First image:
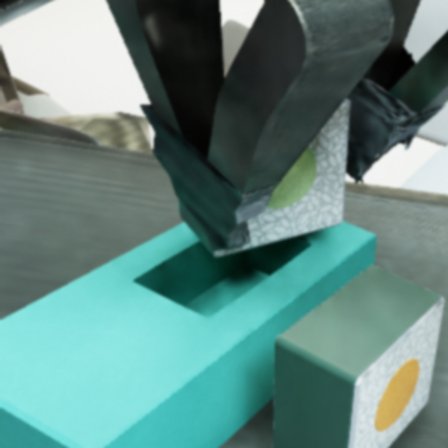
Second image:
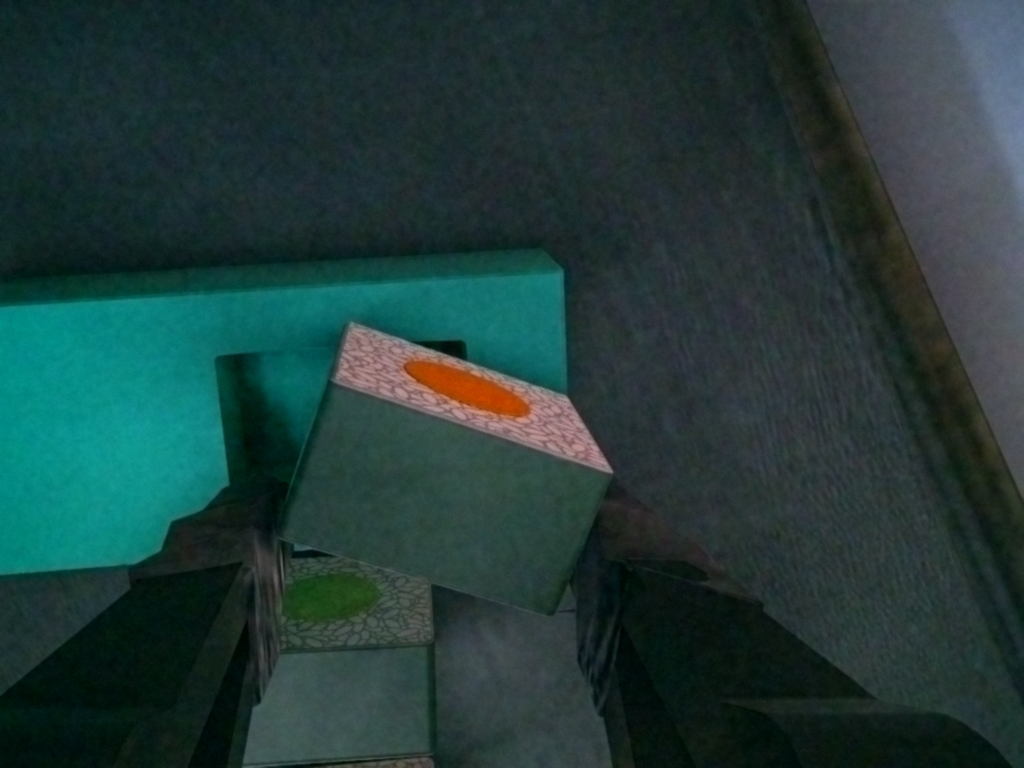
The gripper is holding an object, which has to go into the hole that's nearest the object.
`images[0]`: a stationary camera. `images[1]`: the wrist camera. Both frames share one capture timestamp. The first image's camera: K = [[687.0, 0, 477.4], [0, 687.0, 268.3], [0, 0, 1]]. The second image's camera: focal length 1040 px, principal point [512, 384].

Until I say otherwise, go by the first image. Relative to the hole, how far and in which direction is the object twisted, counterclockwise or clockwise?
It's twisted 23° clockwise.
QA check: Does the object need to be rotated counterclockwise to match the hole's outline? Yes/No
Yes
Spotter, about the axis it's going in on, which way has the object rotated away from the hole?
Clockwise
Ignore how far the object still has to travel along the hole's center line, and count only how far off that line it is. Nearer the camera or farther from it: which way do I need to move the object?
Nearer the camera.
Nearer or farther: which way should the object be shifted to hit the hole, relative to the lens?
Nearer
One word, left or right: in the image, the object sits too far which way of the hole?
right
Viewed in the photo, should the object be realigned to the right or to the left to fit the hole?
Left
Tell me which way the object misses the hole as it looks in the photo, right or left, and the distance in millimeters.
Right, 9.3 millimeters
